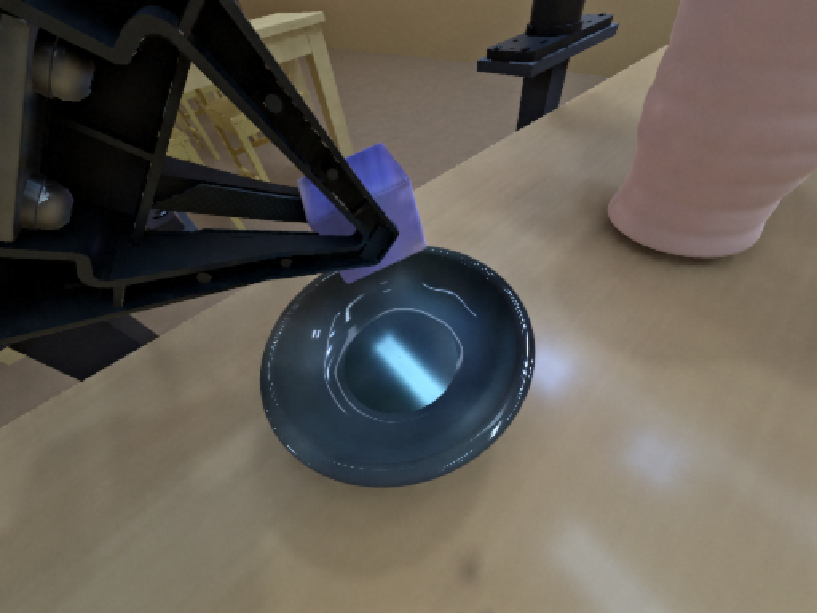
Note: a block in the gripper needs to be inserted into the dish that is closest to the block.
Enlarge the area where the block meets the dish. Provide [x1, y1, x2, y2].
[150, 103, 660, 613]
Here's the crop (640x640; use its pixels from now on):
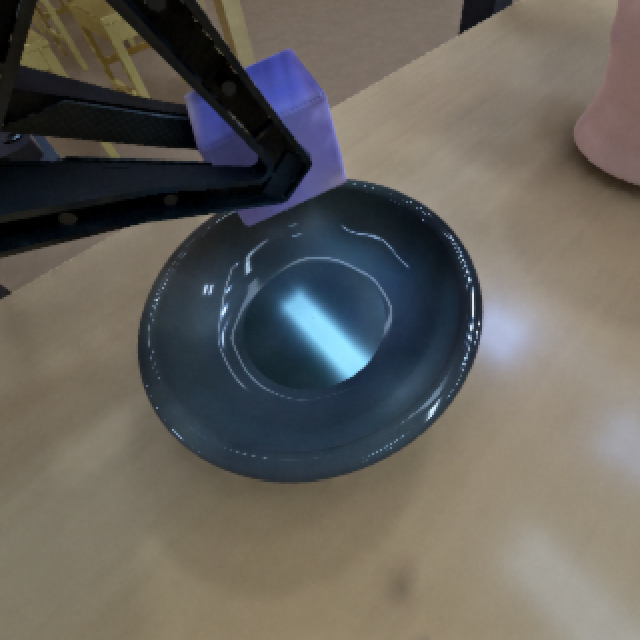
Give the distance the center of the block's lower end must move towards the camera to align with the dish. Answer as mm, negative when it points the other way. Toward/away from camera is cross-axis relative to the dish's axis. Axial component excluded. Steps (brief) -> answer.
Leading end at [285, 177], dish at [302, 284]
Gap along the axis ≈ 12.3 mm
Pushed straight in, it lands at [292, 207]
Its miss has a component of 76.0 px away from the camera
Scale that way ≈ 2.43 px/mm
Offset = 76.0 / 2.43 = 31.3 mm
Final answer: 31.3
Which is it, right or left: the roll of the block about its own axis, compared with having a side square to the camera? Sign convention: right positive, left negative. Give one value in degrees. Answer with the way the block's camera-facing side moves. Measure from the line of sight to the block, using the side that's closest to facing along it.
1
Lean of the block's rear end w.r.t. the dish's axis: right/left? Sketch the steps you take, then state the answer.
Leading end at [285, 177]
10 mm back along its center line: [273, 152]
If it were straight, that would be at [278, 149]
The difference has a component of 4.6 px left
At about 3.55 px/mm, that's 4.6 / 3.55 = 1.3 mm
Its rear end leans asin(1.3 / 10) = 7° that way, so its leading end points right
Final answer: left
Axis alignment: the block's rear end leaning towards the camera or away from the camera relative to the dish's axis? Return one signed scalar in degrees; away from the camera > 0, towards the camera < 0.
-3
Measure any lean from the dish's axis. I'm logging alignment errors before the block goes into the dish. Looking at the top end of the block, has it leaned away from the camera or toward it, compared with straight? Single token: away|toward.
toward
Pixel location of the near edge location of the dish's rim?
[343, 443]
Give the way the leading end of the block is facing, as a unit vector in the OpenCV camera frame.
[0.24, 0.56, 0.80]
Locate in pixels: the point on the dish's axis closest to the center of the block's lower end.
[293, 255]
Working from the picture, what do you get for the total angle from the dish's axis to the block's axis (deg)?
8
